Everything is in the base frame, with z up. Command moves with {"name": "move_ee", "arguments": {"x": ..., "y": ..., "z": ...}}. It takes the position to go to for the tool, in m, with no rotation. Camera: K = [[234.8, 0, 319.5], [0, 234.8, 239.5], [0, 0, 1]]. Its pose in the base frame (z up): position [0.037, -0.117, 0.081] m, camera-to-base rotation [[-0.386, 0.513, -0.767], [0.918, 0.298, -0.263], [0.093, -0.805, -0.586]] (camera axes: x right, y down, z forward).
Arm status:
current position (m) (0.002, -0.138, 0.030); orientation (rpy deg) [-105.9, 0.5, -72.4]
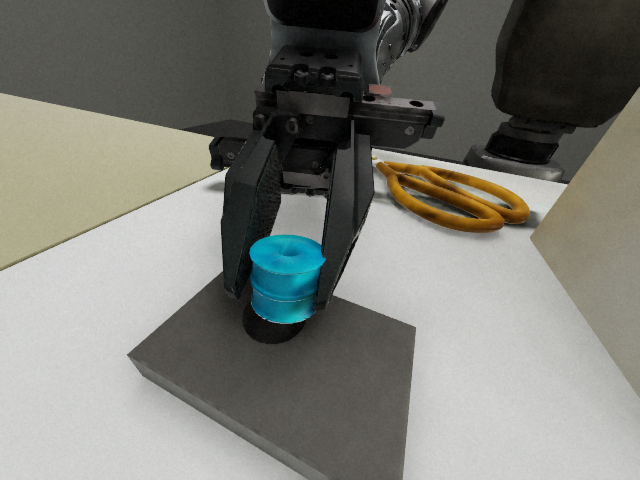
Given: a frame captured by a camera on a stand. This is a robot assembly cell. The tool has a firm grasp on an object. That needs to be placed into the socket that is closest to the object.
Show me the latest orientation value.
[-105.9, 0.5, -72.4]
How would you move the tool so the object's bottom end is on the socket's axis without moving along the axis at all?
{"name": "move_ee", "arguments": {"x": 0.002, "y": -0.142, "z": 0.030}}
